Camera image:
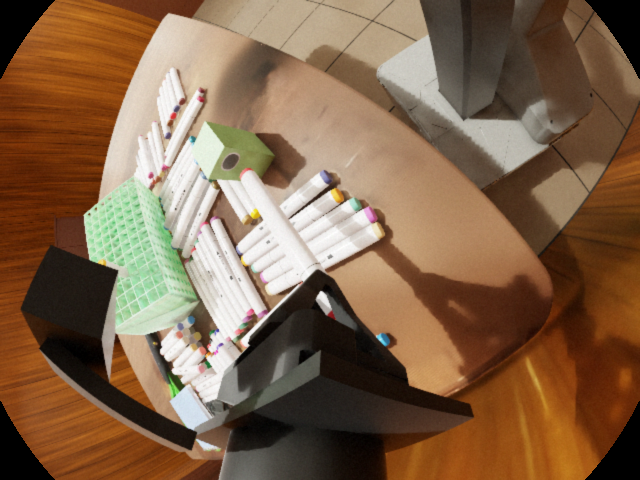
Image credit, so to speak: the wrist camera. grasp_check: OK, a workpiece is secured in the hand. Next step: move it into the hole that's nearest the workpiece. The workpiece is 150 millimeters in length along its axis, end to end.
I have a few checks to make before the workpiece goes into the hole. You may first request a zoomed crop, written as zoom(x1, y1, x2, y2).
zoom(200, 140, 300, 240)
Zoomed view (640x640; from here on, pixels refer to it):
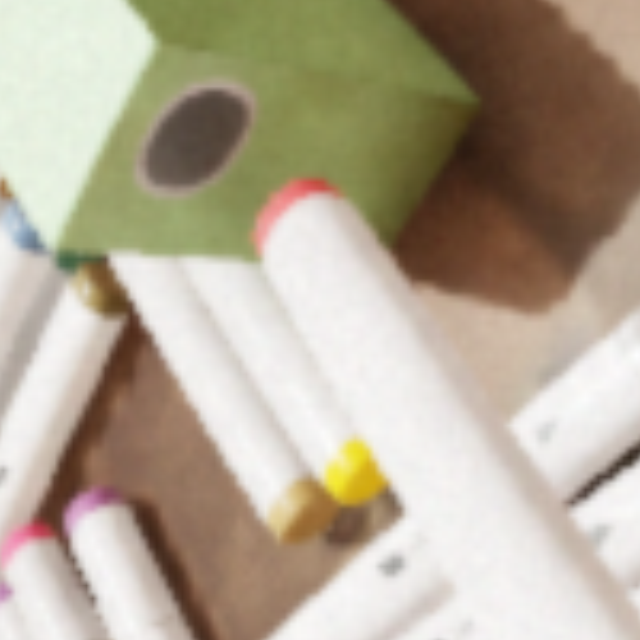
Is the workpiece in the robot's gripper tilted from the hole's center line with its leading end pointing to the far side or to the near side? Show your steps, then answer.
Leading end at (296, 217)
50 mm back along its center line: (439, 438)
If it were straight, that would be at (483, 455)
The difference has a component of 34.2 px to the near side
At about 3.76 px/mm, that's 34.2 / 3.76 = 9.1 mm
Its rear end leans asin(9.1 / 50) = 10° that way, so its leading end points to the far side
Final answer: Far side
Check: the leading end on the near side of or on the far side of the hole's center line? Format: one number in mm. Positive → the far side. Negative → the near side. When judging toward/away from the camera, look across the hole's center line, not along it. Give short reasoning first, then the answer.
Leading end at (296, 217), hole at (196, 140)
Gap along the axis ≈ 30.7 mm
Pushed straight in, it lands at (204, 99)
Its miss has a component of 27.1 px to the near side
Scale that way ≈ 4.29 px/mm
Offset = 27.1 / 4.29 = 6.3 mm
Final answer: -6.3
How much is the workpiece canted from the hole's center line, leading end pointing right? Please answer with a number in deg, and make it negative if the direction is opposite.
4
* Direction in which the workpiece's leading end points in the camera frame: [-0.54, -0.71, 0.45]
